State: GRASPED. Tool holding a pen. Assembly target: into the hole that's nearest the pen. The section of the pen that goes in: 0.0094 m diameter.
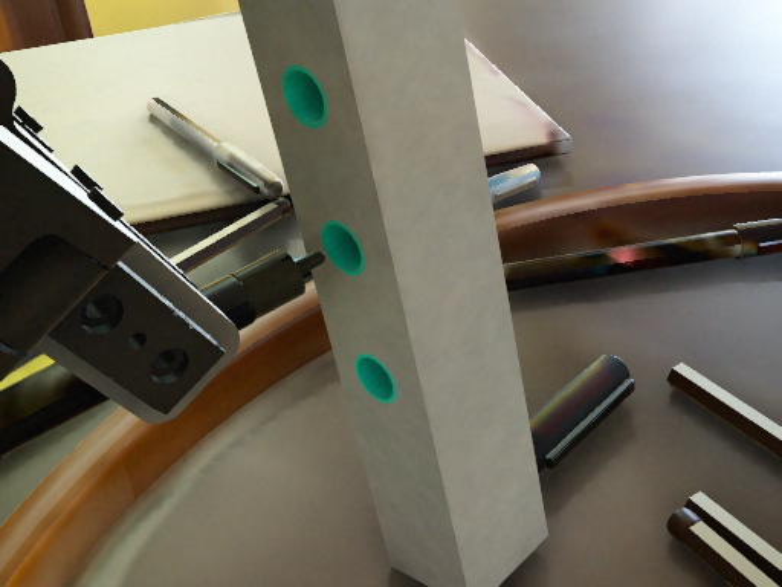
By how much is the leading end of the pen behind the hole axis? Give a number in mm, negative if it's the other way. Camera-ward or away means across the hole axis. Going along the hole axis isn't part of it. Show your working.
Leading end at (324, 254), hole at (342, 248)
Gap along the axis ≈ 6.0 mm
Pushed straight in, it lands at (346, 240)
Its miss has a component of 7.9 px toward the viewer
Scale that way ≈ 2.87 px/mm
Offset = 7.9 / 2.87 = 2.8 mm
Final answer: -2.8
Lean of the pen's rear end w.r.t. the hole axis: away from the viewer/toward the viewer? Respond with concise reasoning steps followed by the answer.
If it were straight, the pen would be seen about 58° from end-on
It's seen about 70° from end-on
Its rear end leans 70 - 58 = 12° away from the viewer, so its leading end points toward the viewer
Final answer: away
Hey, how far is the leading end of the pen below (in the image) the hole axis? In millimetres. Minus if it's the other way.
-0.8
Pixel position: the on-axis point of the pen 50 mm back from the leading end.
(78, 382)
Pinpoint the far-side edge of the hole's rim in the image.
(330, 255)
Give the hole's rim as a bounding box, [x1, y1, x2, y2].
[324, 224, 361, 271]
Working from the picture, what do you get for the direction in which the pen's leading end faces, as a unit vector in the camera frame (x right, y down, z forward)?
[0.81, -0.45, 0.37]
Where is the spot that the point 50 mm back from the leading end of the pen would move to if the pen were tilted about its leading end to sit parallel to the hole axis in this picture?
(101, 393)
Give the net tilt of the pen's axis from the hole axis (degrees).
13°
